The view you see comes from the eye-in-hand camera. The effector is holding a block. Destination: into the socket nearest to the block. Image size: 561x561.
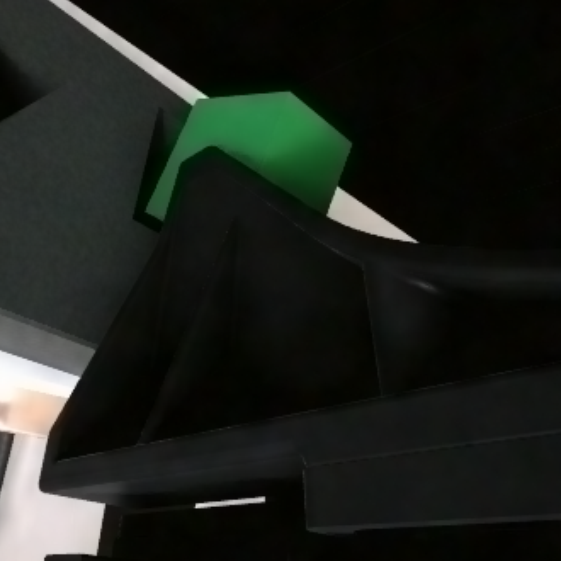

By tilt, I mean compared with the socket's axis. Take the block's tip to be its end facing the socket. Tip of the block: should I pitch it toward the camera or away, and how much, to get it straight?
Toward, 17°

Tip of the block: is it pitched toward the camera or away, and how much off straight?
Away, 17°

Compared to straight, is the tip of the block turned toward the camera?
No

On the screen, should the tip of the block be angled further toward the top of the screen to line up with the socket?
No

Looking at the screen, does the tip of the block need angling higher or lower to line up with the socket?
Lower
